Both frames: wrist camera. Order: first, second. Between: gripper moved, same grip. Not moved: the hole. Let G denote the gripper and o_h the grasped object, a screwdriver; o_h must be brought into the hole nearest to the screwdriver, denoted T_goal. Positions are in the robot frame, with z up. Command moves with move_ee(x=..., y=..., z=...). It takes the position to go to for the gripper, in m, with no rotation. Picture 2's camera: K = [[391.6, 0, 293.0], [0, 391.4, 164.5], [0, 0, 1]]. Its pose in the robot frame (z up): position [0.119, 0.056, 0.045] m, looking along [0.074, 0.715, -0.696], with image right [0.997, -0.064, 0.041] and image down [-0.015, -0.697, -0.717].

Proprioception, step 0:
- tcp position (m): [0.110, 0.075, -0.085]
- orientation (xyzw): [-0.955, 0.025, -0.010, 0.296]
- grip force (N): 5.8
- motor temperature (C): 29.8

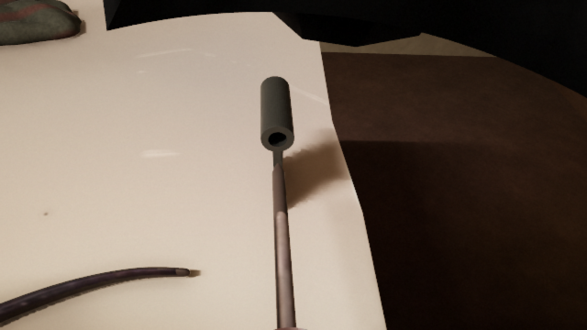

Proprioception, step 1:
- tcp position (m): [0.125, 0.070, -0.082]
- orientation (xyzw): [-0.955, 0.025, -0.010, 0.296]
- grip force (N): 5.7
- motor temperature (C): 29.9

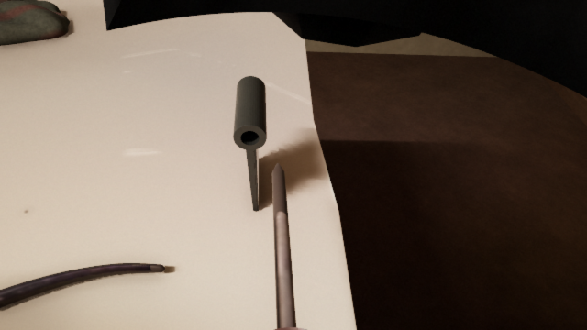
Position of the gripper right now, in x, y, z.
[0.125, 0.070, -0.082]

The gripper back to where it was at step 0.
move_ee(x=0.110, y=0.075, z=-0.085)

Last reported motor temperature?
29.9 C
